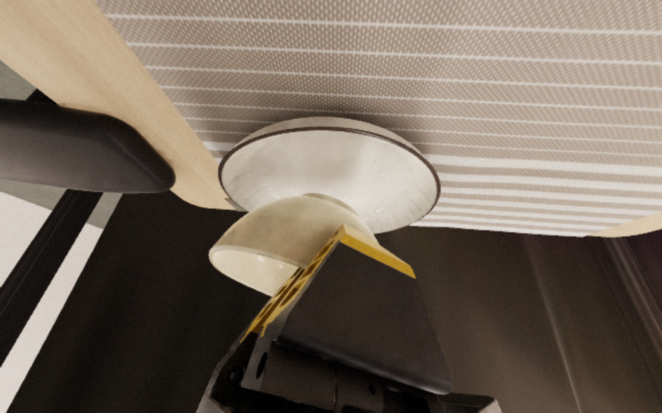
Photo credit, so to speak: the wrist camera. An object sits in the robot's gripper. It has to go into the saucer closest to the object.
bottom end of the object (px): [327, 214]
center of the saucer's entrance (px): [327, 201]
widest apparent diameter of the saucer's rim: 210 px
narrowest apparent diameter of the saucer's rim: 102 px
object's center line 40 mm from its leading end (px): [310, 258]
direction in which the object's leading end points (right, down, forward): [0.30, -0.79, 0.53]
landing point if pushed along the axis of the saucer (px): [328, 197]
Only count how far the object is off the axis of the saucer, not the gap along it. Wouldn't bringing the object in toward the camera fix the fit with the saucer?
No
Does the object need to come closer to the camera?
No.
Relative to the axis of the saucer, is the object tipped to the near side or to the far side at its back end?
near side
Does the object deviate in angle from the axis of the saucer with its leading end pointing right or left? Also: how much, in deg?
right, 13°
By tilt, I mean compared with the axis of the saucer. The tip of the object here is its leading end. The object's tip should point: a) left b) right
a
